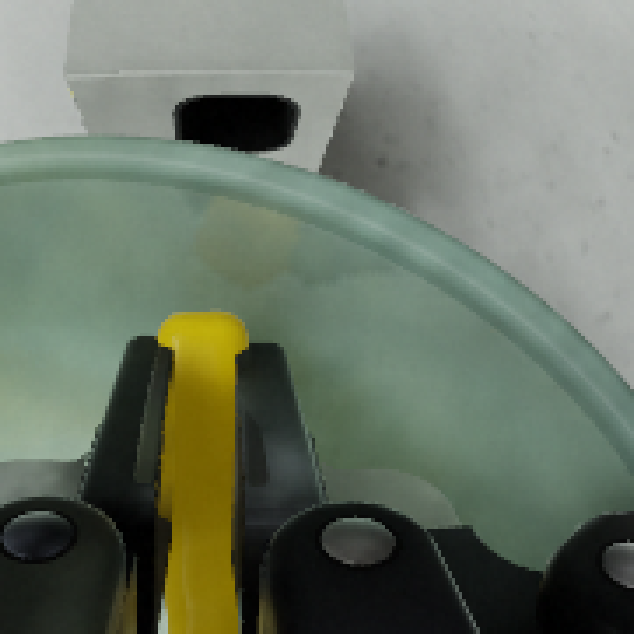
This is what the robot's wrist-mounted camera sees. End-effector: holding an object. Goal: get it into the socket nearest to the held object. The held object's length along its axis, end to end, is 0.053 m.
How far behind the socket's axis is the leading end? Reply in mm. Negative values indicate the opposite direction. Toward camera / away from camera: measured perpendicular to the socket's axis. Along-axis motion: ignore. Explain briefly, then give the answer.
Leading end at (202, 311), socket at (235, 126)
Gap along the axis ≈ 29.8 mm
Pushed straight in, it lands at (199, 109)
Its miss has a component of 17.8 px toward the viewer
Scale that way ≈ 3.24 px/mm
Offset = 17.8 / 3.24 = 5.5 mm
Answer: -5.5

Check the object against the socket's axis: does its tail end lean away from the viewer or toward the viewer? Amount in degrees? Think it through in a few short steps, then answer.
If it were straight, the object would be seen about 79° from end-on
It's seen about 89° from end-on
Its tail end leans 89 - 79 = 10° away from the viewer, so its leading end points toward the viewer
Answer: away, 10°

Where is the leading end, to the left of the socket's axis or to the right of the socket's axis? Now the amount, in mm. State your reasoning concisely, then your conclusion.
Leading end at (202, 311), socket at (235, 126)
Gap along the axis ≈ 29.8 mm
Pushed straight in, it lands at (199, 109)
Its miss has a component of 35.6 px to the left
Scale that way ≈ 6.72 px/mm
Offset = 35.6 / 6.72 = 5.3 mm
Answer: left, 5.3 mm
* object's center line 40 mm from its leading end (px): (208, 601)
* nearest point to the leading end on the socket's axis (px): (242, 318)
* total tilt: 10°
